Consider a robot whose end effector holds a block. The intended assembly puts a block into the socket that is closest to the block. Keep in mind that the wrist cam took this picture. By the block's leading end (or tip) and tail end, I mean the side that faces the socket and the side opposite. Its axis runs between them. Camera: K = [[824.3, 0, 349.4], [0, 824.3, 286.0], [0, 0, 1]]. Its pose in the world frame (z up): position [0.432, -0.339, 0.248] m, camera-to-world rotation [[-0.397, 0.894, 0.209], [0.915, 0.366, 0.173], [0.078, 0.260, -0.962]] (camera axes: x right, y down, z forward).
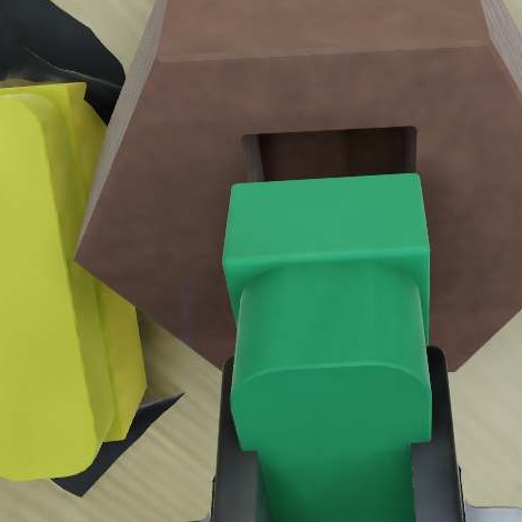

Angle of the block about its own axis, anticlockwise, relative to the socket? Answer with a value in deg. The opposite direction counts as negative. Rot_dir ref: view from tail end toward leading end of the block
1

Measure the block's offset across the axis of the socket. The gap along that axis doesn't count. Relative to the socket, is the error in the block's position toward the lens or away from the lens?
Toward the lens

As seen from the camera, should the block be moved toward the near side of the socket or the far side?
far

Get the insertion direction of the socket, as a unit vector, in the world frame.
[-0.52, -0.20, -0.83]

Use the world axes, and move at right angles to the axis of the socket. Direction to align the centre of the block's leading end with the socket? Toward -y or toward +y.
+y

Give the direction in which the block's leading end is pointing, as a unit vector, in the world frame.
[-0.46, -0.15, -0.87]

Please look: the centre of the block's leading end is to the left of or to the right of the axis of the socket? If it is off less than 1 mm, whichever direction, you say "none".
none

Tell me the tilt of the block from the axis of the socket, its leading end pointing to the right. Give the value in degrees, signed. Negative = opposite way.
1

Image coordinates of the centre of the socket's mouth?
(337, 249)

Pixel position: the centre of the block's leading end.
(337, 311)

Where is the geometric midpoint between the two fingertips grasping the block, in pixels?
(339, 382)

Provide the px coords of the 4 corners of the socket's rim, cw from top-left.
(240, 134), (417, 125), (410, 336), (276, 342)

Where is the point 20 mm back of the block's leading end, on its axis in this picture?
(339, 394)

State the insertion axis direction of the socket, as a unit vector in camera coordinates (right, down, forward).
[-0.04, -0.76, 0.65]

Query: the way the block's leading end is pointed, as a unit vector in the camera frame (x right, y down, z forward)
[-0.02, -0.70, 0.72]

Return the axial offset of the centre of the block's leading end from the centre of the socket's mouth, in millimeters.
24.2

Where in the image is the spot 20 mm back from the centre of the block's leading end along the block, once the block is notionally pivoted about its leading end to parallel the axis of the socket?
(340, 400)

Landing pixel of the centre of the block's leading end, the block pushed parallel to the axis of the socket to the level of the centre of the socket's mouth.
(334, 222)
